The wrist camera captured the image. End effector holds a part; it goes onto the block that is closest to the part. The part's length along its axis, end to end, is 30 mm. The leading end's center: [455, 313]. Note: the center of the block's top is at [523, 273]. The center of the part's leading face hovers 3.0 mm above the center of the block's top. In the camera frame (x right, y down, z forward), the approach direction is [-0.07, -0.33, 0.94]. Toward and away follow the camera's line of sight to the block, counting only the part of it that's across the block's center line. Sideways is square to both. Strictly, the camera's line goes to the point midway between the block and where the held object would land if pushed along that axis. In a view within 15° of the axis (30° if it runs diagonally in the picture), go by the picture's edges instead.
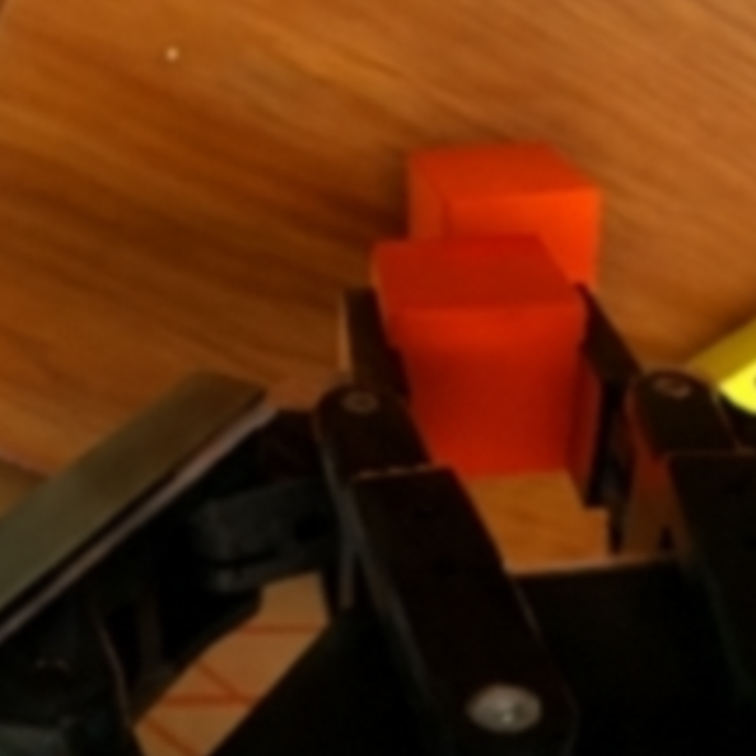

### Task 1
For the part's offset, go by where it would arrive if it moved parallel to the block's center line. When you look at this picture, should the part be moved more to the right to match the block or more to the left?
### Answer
right

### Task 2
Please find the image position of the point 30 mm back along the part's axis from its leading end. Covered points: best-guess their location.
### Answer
[485, 397]

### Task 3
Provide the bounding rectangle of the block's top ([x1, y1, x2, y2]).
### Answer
[444, 187, 602, 357]

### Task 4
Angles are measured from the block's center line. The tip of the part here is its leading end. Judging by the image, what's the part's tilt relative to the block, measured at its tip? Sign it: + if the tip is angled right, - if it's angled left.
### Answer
4.3°

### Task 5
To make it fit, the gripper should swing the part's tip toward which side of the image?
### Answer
Left

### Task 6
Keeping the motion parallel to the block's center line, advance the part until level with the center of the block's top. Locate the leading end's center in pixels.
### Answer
[451, 306]

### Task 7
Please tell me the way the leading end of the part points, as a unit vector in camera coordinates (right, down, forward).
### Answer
[0.04, -0.30, 0.95]

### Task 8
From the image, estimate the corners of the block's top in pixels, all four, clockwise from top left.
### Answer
[445, 202], [602, 187], [592, 338], [444, 357]

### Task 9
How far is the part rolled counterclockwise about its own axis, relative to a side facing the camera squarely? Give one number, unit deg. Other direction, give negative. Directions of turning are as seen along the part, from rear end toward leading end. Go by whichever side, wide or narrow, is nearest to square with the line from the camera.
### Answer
-19.2

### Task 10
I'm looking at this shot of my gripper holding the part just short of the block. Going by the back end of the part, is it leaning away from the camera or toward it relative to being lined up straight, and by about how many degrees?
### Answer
Toward the camera, 5.2°

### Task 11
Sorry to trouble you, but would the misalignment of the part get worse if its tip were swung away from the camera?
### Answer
Yes

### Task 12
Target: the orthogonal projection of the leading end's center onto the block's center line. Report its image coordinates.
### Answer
[529, 280]

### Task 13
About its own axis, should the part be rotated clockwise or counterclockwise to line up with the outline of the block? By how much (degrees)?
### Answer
Counterclockwise, 0.5 degrees
